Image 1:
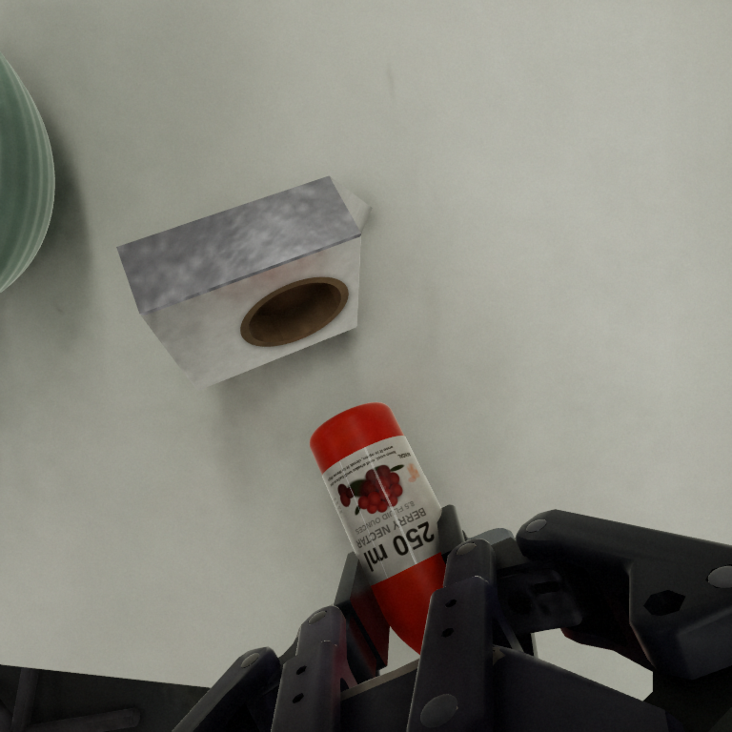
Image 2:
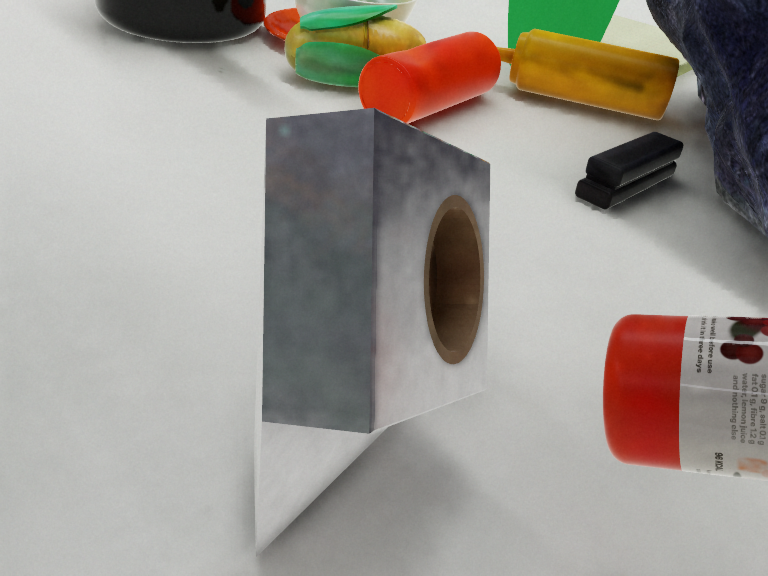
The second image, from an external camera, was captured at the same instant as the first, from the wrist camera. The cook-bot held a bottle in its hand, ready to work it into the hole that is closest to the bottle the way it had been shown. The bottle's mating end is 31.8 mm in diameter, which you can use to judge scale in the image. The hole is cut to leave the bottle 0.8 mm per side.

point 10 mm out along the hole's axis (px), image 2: (498, 280)
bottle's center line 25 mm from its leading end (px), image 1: (377, 484)
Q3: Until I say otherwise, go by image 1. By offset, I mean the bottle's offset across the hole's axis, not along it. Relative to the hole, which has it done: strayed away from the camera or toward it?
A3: away
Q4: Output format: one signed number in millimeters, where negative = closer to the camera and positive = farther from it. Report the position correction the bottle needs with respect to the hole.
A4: -23
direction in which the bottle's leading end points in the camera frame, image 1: [-0.42, -0.84, 0.34]
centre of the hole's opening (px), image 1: (296, 314)
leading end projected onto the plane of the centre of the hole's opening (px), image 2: (460, 376)
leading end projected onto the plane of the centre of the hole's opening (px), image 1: (308, 340)
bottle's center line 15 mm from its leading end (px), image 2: (687, 392)
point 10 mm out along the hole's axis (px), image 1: (307, 338)
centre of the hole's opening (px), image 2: (456, 279)
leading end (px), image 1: (347, 420)
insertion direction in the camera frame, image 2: [-0.90, -0.02, 0.44]
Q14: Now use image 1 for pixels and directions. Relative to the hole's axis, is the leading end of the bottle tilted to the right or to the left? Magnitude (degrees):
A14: right, 0.1 deg
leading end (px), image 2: (613, 387)
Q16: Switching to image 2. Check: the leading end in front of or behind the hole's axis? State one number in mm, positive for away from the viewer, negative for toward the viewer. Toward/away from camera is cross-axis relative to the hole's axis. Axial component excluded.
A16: 5
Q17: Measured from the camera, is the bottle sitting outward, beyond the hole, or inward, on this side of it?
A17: Outward
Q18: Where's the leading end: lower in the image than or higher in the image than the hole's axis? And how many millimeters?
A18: lower, 23 mm
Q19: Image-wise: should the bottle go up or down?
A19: Up
